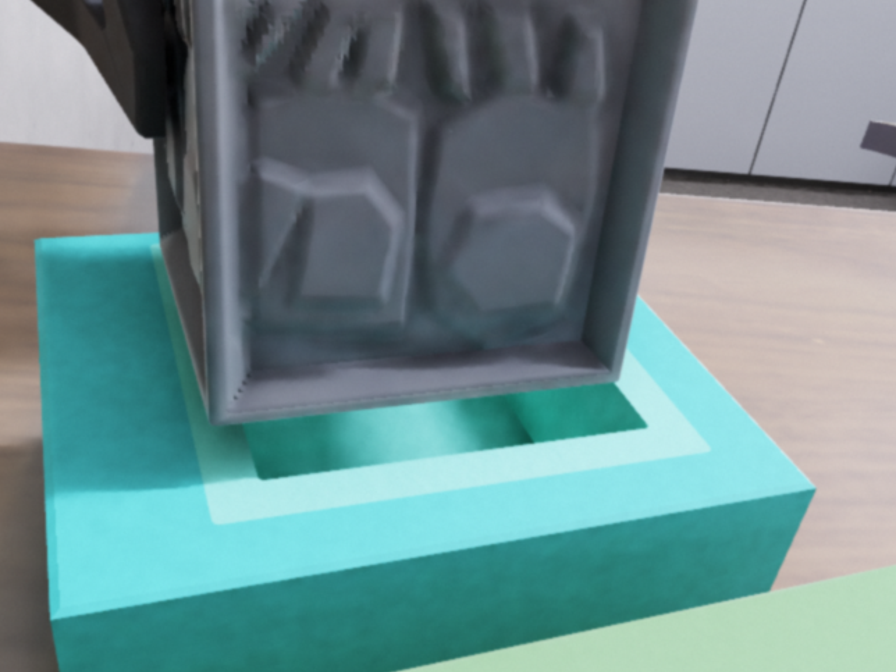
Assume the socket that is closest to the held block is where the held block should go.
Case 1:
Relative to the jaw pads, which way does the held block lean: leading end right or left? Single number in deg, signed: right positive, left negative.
0

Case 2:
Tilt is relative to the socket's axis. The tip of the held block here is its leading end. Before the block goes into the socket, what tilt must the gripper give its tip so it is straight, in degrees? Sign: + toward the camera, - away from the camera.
-5°

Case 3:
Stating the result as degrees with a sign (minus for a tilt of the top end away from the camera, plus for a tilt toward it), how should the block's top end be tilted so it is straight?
+5°

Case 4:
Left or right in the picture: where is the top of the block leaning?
Left

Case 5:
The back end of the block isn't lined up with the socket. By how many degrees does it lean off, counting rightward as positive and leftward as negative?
-2°

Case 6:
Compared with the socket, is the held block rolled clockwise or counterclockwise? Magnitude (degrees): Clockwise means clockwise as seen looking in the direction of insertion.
0°

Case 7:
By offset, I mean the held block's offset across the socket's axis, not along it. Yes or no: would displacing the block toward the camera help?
No

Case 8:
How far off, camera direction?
1.5 mm too close to the camera.

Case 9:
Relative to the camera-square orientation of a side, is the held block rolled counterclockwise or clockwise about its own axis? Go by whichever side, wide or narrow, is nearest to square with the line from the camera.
Counterclockwise
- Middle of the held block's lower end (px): (370, 309)
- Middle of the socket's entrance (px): (406, 338)
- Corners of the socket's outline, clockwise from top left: (195, 261), (504, 243), (650, 427), (258, 481)
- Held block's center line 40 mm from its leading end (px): (386, 19)
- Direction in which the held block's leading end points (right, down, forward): [-0.09, 0.85, 0.51]
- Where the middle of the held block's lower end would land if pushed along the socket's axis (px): (368, 340)
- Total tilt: 6°
